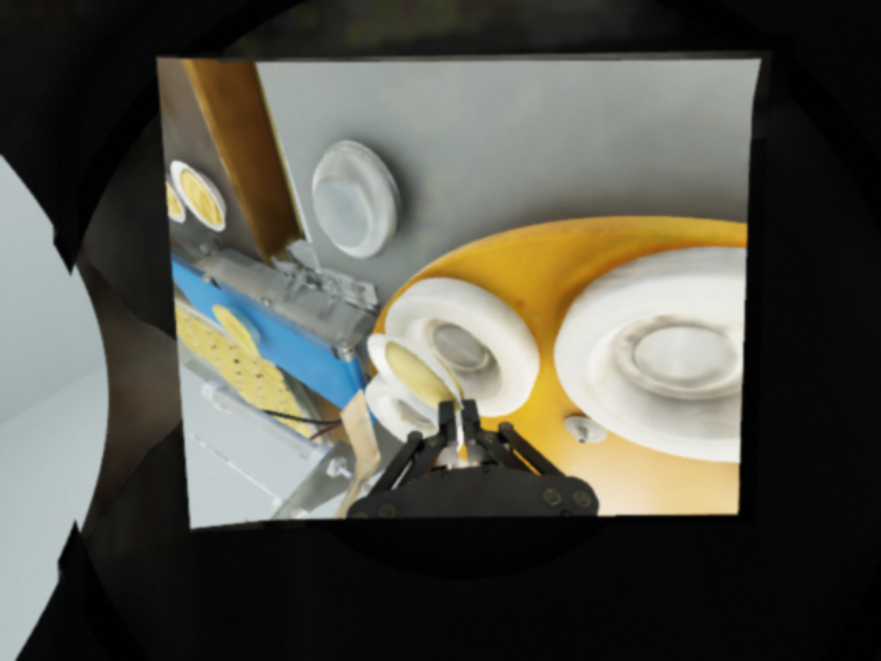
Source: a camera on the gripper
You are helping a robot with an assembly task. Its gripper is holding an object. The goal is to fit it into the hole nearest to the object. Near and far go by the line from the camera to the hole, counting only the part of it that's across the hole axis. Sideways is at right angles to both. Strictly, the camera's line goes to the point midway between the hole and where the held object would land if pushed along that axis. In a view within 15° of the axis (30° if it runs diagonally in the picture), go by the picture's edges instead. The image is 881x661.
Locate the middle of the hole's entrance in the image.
(450, 363)

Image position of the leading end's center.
(428, 367)

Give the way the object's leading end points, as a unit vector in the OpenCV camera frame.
[0.61, -0.62, 0.49]

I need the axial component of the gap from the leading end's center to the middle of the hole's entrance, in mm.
13.6

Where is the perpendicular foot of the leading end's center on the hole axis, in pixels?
(440, 377)

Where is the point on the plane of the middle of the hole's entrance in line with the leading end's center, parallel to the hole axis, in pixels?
(439, 353)

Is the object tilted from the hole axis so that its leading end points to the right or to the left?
right

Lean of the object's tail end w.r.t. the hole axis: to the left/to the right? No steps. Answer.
left

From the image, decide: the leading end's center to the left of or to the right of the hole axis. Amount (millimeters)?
9.5 mm left

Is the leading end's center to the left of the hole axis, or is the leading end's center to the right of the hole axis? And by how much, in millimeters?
9.5 mm left

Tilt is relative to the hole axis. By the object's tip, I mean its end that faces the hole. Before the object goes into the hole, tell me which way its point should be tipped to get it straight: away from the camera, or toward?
Away

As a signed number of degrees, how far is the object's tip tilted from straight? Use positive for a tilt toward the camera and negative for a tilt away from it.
+9°
